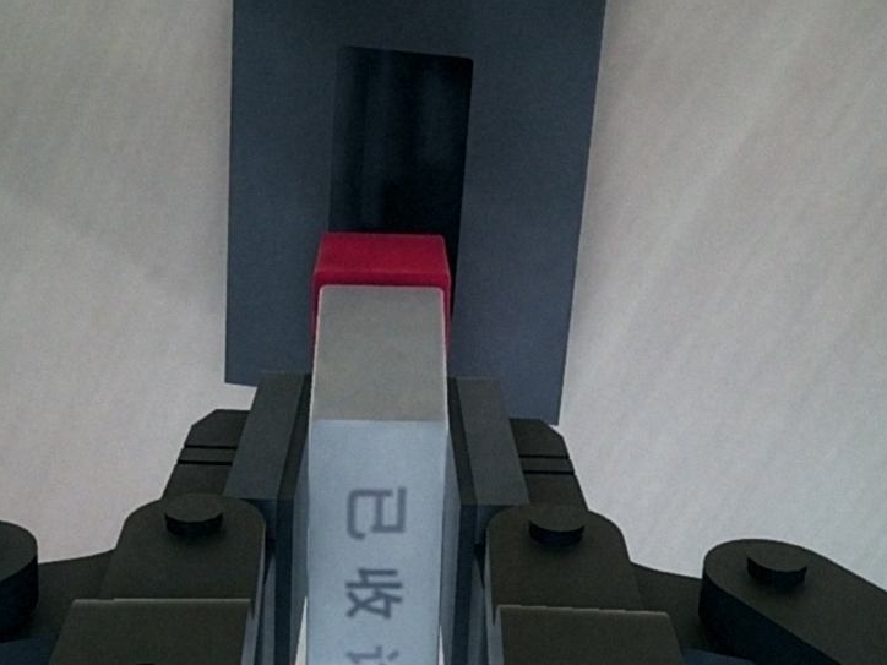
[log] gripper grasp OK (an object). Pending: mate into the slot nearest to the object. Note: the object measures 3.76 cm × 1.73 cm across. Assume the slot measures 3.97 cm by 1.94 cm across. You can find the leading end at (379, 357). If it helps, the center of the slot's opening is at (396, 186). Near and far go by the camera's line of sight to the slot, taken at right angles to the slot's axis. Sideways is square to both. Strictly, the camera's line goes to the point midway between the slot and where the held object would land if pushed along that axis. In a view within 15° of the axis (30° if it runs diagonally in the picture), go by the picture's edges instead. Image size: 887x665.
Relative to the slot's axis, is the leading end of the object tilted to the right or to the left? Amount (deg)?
7 degrees left
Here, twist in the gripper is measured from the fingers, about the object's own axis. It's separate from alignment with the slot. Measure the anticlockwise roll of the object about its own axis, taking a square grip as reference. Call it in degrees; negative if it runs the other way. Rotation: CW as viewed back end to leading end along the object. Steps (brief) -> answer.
Across its leading end, its midline runs from (320, 356) to (439, 359)
Square in the fingers, that would run from (320, 355) to (439, 359)
So it's rolled about 1° anticlockwise
So: 1
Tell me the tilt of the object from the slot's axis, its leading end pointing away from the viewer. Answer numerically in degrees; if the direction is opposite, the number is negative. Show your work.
Leading end at (379, 357)
50 mm back along its center line: (376, 516)
If it were straight, that would be at (294, 545)
The difference has a component of 58.6 px toward the viewer
At about 7.95 px/mm, that's 58.6 / 7.95 = 7.4 mm
Its back end leans asin(7.4 / 50) = 9° that way, so its leading end points away from the viewer
So: 9
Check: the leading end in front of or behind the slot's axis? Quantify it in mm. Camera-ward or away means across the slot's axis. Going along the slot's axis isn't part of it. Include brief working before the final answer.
Leading end at (379, 357), slot at (396, 186)
Gap along the axis ≈ 6.8 mm
Pushed straight in, it lands at (388, 339)
Its miss has a component of 139.2 px away from the viewer
Scale that way ≈ 6.27 px/mm
Offset = 139.2 / 6.27 = 22.2 mm
So: 22.2 mm behind
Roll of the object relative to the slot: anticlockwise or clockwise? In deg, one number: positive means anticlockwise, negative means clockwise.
2
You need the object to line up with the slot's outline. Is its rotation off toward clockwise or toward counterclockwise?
It's off toward counterclockwise.
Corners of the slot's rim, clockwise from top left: (337, 44), (473, 58), (452, 321), (324, 305)
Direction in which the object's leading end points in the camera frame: [-0.05, -0.23, 0.97]
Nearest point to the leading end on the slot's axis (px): (387, 200)
